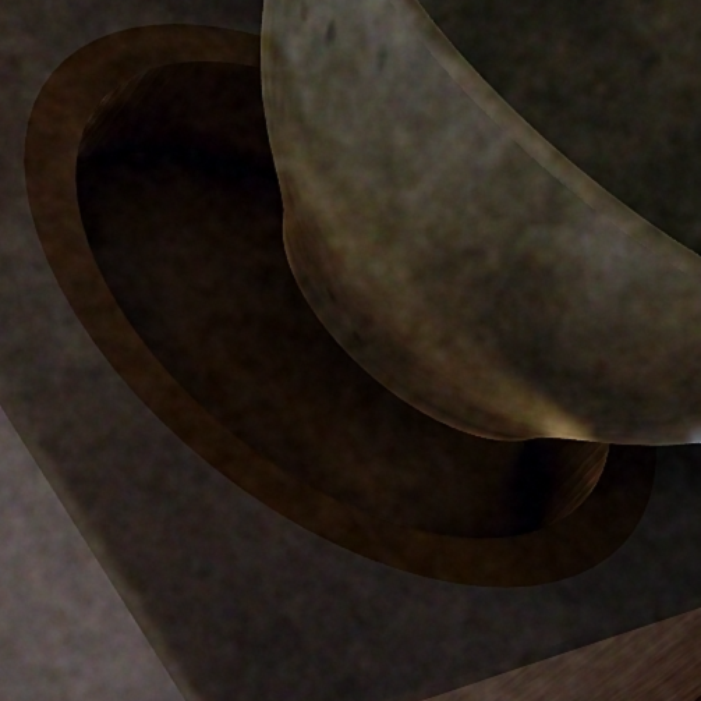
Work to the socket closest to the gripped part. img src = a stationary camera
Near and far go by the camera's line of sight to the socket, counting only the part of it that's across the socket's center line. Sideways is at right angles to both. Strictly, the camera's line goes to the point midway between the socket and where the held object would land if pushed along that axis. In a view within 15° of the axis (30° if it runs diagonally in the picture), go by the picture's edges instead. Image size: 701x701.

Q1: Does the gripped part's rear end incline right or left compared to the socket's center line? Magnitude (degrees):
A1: right, 2°

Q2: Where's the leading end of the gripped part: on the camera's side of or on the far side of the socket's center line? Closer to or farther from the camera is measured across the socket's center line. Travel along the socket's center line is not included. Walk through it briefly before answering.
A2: Leading end at x=427, y=305, socket at x=351, y=284
Gap along the axis ≈ 1.7 mm
Pushed straight in, it lands at x=420, y=312
Its miss has a component of 22.0 px away from the camera
Scale that way ≈ 3.88 px/mm
Offset = 22.0 / 3.88 = 5.7 mm
Final answer: far side

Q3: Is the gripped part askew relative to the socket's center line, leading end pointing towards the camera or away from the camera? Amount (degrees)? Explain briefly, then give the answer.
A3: Leading end at x=427, y=305
50 mm back along its center line: x=646, y=58
If it were straight, that would be at x=632, y=59
The difference has a component of 9.9 px away from the camera
At about 3.36 px/mm, that's 9.9 / 3.36 = 2.9 mm
Its rear end leans asin(2.9 / 50) = 3° that way, so its leading end points towards the camera
Final answer: towards, 3°

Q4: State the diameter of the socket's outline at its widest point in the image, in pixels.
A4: 625 px

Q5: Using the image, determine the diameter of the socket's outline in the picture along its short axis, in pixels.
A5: 347 px

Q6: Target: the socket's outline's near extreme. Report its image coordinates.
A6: x=227, y=429

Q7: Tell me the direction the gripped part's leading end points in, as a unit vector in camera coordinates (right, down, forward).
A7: [-0.53, 0.67, 0.52]

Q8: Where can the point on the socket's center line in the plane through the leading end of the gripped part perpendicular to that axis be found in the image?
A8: x=358, y=276
